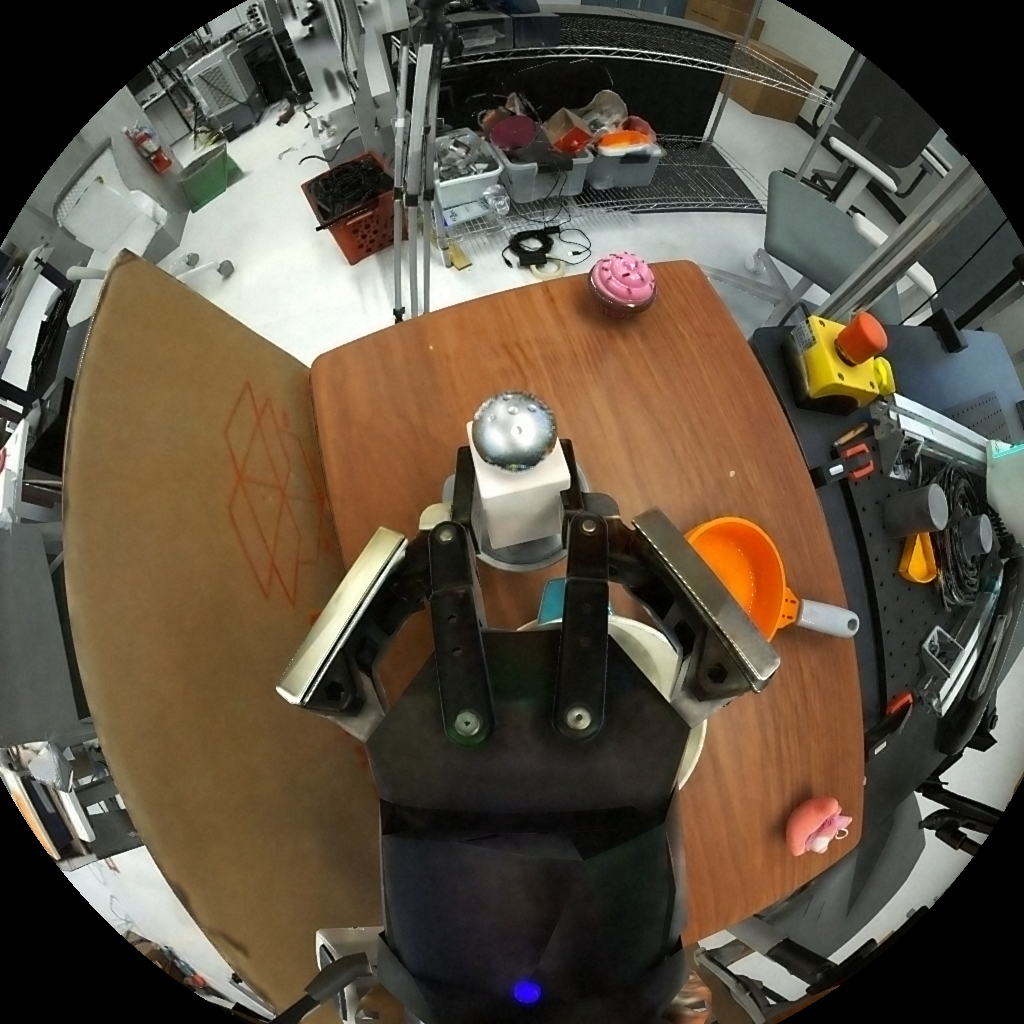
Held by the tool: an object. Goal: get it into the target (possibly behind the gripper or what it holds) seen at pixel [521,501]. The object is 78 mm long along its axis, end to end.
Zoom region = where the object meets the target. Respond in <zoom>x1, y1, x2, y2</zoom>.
<zoom>400, 370, 670, 640</zoom>
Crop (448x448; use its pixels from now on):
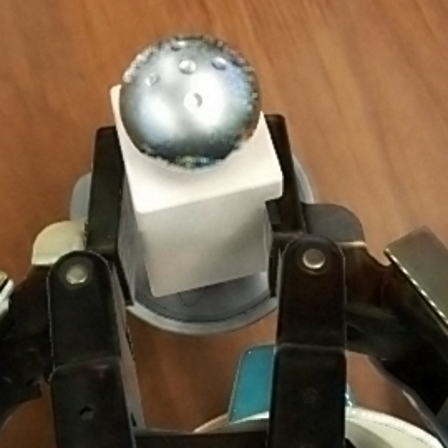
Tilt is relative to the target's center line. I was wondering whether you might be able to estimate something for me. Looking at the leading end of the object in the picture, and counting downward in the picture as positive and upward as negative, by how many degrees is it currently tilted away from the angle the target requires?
+9°
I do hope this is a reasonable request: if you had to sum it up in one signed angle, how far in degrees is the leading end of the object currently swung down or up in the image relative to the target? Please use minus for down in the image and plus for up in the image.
-9°
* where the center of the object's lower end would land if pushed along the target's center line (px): (202, 227)
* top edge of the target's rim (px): (201, 118)
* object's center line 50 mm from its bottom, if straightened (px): (202, 178)
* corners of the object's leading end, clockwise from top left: (127, 182), (247, 154), (280, 269), (153, 299)
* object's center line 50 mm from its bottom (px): (194, 143)
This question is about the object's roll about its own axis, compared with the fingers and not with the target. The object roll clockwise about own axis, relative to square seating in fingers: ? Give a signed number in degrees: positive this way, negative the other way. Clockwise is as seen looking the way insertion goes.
-10
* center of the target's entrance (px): (201, 217)
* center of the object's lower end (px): (202, 224)
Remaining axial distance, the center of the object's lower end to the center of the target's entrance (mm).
Unclear when looking along the axis: about 0 to 8 mm. A side view would settle it.
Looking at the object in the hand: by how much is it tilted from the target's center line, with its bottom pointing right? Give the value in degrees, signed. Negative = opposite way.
2
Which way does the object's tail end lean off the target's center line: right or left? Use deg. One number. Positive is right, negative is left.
-2
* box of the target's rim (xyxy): [98, 120, 305, 321]
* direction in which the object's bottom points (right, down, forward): [0.06, 0.31, 0.95]
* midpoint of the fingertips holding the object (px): (192, 148)
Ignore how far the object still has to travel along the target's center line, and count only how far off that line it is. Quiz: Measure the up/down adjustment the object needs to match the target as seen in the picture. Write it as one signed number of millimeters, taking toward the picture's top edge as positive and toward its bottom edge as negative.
+2.7 mm
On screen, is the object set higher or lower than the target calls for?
lower
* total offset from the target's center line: 2.7 mm
